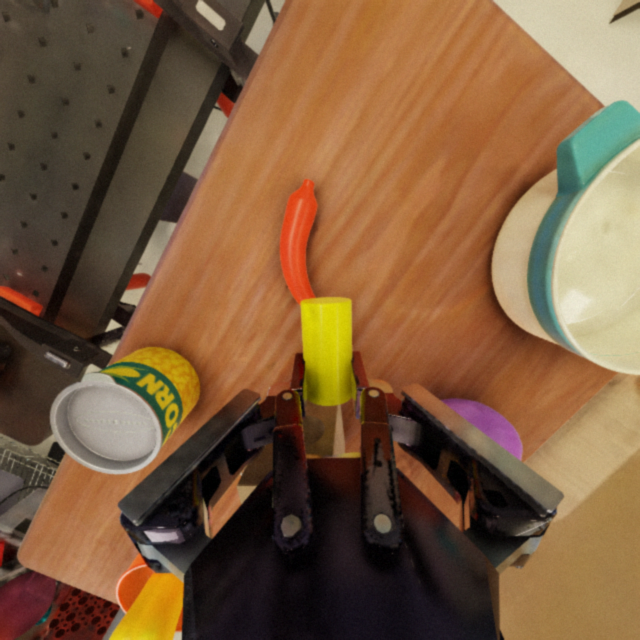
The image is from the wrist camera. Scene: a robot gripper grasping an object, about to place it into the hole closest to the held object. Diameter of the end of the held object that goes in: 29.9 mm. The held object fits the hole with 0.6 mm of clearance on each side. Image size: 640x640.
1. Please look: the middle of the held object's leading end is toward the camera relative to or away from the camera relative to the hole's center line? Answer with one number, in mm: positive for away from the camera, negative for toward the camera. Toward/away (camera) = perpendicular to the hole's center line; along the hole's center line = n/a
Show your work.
Leading end at (329, 394), hole at (300, 430)
Gap along the axis ≈ 21.9 mm
Pushed straight in, it lands at (332, 423)
Its miss has a component of 1.2 px away from the camera
Scale that way ≈ 1.0 px/mm
Offset = 1.2 / 1.0 = 1.2 mm
=> 1.2
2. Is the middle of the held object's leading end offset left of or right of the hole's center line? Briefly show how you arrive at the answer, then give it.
Leading end at (329, 394), hole at (300, 430)
Gap along the axis ≈ 21.9 mm
Pushed straight in, it lands at (332, 423)
Its miss has a component of 32.7 px right
Scale that way ≈ 1.55 px/mm
Offset = 32.7 / 1.55 = 21.1 mm
=> Right
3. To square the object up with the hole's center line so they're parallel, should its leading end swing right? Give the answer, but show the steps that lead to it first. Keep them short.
Leading end at (329, 394)
50 mm back along its center line: (326, 316)
If it were straight, that would be at (319, 317)
The difference has a component of 7.5 px right
At about 1.7 px/mm, that's 7.5 / 1.7 = 4.4 mm
Its back end leans asin(4.4 / 50) = 5° that way, so its leading end points left
=> Yes
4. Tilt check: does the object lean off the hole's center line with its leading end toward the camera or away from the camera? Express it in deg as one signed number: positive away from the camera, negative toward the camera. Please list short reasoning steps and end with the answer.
If it were straight, the object would be seen about 59° from end-on
It's seen about 63° from end-on
Its back end leans 63 - 59 = 4° away from the camera, so its leading end points toward the camera
=> -4
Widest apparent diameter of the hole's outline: 49 px
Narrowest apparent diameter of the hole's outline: 31 px
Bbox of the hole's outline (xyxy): [276, 415, 324, 448]
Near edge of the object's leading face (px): (332, 406)
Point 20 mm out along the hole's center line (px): (296, 403)
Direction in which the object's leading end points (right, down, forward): [0.04, 0.98, 0.20]
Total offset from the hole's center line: 21.1 mm
